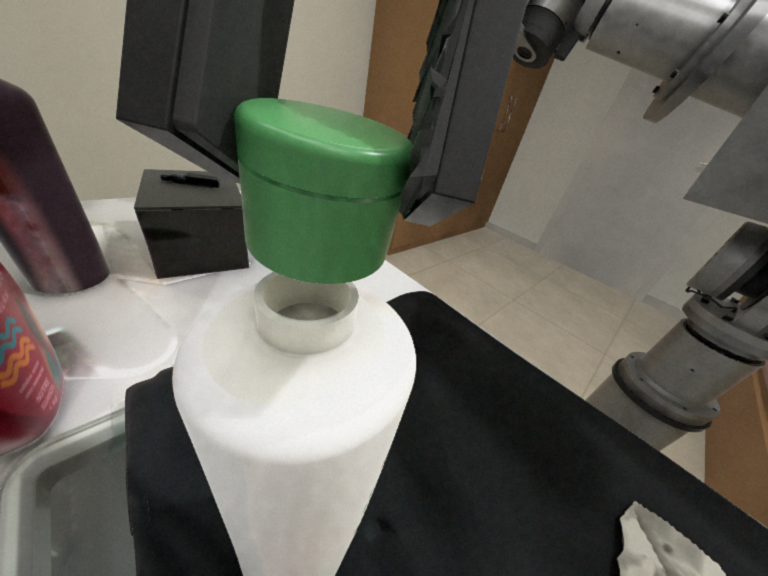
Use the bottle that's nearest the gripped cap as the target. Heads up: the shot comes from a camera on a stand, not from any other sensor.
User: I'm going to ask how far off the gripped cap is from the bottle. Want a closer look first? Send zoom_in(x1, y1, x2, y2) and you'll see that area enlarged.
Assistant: zoom_in(150, 30, 460, 340)
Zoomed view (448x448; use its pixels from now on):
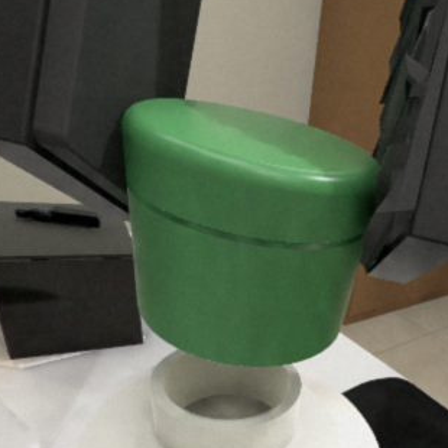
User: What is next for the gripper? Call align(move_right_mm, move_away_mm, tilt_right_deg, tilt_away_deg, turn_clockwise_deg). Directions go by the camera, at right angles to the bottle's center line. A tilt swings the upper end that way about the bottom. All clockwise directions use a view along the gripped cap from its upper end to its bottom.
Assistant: align(-2.3, -1.1, -2, 4, 0)
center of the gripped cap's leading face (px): (246, 305)
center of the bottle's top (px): (229, 378)
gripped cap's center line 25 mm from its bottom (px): (263, 136)
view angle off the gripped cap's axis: 58°
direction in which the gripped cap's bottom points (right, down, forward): [-0.23, 0.75, 0.62]
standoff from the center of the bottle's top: 14.2 mm
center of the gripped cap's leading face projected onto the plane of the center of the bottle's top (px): (242, 375)
